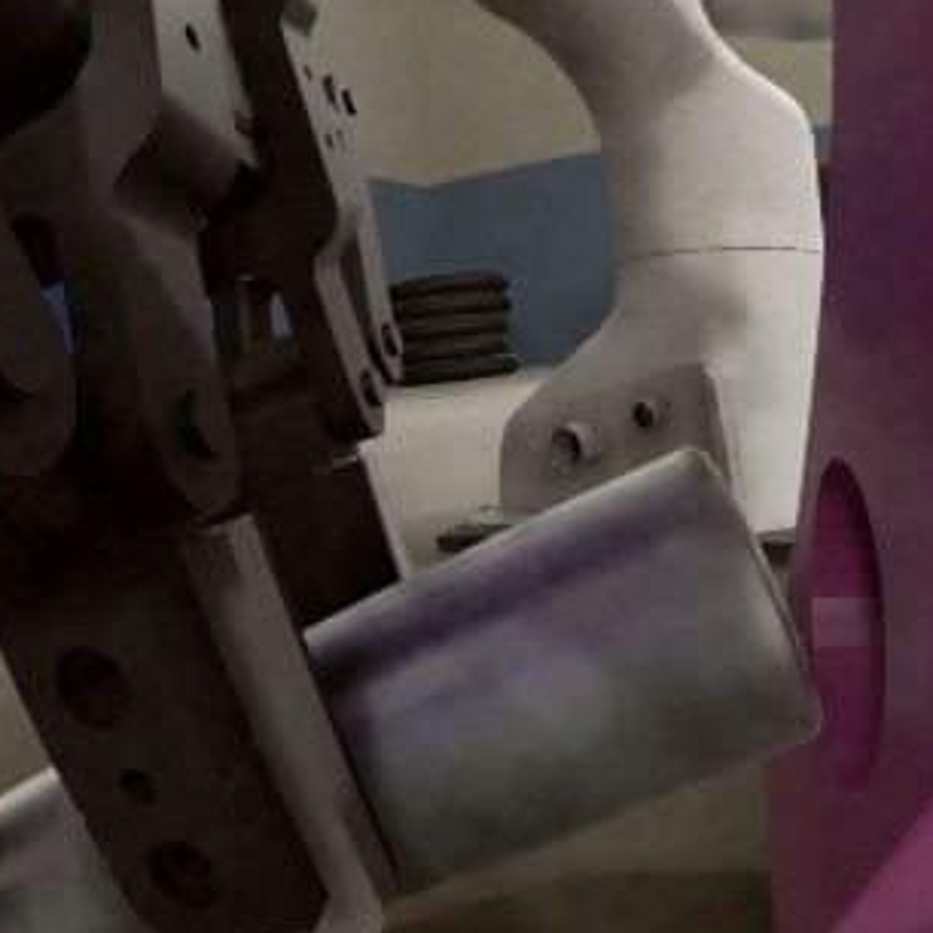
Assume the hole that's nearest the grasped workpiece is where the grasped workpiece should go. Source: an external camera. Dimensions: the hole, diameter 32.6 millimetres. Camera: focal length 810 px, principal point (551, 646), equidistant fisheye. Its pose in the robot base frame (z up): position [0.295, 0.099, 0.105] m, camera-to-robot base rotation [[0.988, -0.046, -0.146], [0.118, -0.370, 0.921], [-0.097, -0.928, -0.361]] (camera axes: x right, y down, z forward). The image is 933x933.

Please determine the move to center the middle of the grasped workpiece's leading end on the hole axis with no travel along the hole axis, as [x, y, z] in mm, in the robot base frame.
[0.0, -1.4, -4.1]
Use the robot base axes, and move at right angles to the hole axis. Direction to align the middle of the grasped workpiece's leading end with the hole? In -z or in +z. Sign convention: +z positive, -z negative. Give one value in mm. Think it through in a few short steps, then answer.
Move down in the image ≈ 4.4 mm, along [0.00, -0.33, -0.94]
Move away from the camera ≈ 0.1 mm, along [0.00, 0.94, -0.33]
z: 4.4 × -0.94 + 0.1 × -0.33 = -4.2 mm
So: -4.2
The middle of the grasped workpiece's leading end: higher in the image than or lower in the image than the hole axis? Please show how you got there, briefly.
Leading end at (762, 586), hole at (841, 628)
Gap along the axis ≈ 7.6 mm
Pushed straight in, it lands at (839, 583)
Its miss has a component of 45.3 px up in the image
Scale that way ≈ 10.4 px/mm
Offset = 45.3 / 10.4 = 4.4 mm
So: higher
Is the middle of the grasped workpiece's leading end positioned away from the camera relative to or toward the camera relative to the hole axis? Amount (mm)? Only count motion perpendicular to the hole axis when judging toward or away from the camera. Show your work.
Leading end at (762, 586), hole at (841, 628)
Gap along the axis ≈ 7.6 mm
Pushed straight in, it lands at (839, 583)
Its miss has a component of 0.2 px toward the camera
Scale that way ≈ 2.14 px/mm
Offset = 0.2 / 2.14 = 0.1 mm
So: toward, 0.1 mm
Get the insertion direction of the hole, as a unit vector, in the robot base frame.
[1.00, 0.00, 0.00]
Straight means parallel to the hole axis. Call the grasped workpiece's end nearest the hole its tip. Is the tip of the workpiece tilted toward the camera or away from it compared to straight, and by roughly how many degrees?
Toward the camera, 2°
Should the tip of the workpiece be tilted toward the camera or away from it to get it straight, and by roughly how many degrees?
Away from the camera, 2°
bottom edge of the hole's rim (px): (844, 795)
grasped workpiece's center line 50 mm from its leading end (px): (323, 778)
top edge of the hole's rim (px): (830, 460)
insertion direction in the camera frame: [0.99, -0.05, -0.15]
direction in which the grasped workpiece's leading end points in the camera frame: [0.90, -0.40, -0.18]
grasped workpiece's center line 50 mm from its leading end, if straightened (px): (276, 614)
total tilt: 21°
